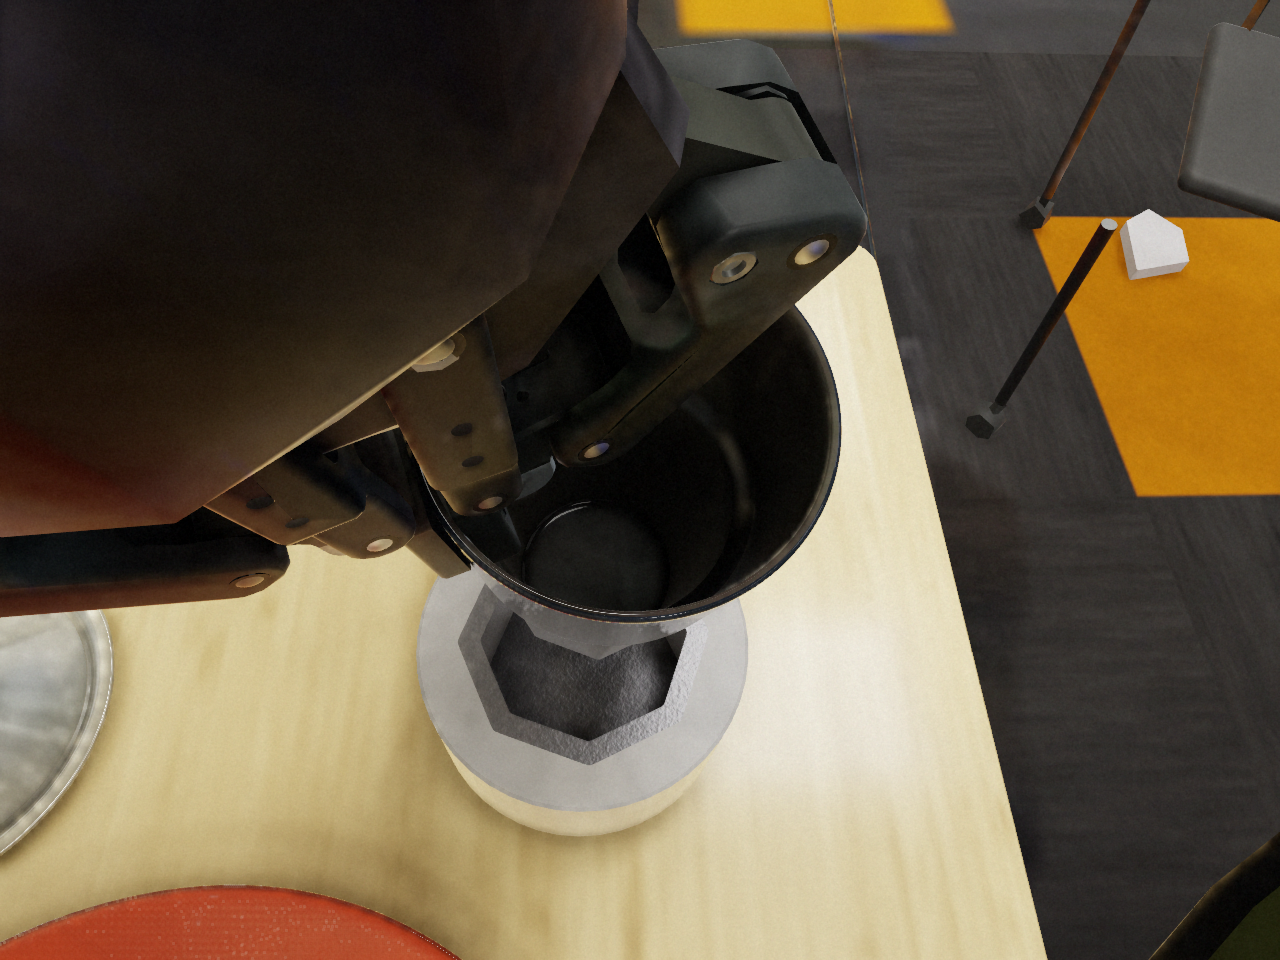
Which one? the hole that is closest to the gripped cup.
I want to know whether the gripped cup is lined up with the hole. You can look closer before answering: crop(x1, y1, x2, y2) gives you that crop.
crop(250, 180, 980, 910)
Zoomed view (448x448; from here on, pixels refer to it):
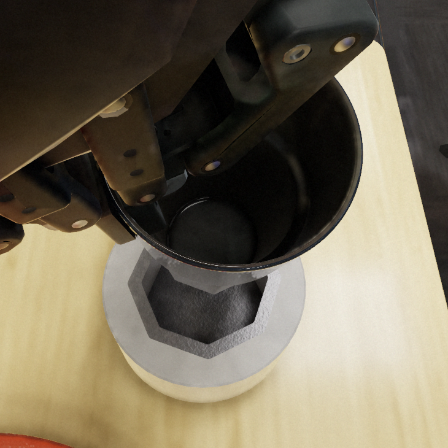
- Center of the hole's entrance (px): (205, 280)
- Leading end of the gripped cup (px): (211, 241)
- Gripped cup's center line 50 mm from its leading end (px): (217, 215)
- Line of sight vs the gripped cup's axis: 13°
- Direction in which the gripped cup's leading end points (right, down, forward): [-0.10, 0.33, 0.94]
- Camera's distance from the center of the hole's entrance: 27.2 cm
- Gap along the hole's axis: 5.3 mm
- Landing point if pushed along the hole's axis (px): (211, 245)

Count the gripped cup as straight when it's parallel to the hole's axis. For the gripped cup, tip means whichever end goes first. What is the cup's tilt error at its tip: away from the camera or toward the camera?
The tip is off by 11° away from the camera.

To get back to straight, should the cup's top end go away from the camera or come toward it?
Away

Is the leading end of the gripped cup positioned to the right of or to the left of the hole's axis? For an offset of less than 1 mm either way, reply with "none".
Right

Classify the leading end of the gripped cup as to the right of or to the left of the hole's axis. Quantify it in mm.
Right, 2.4 mm

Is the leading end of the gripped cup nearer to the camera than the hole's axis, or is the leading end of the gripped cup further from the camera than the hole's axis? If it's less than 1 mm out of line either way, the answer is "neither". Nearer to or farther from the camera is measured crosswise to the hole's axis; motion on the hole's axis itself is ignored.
Further

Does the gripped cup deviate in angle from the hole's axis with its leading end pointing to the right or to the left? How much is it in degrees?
Left, 2°

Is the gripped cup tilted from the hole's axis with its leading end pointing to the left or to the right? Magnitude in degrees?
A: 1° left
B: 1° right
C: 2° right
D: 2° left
D
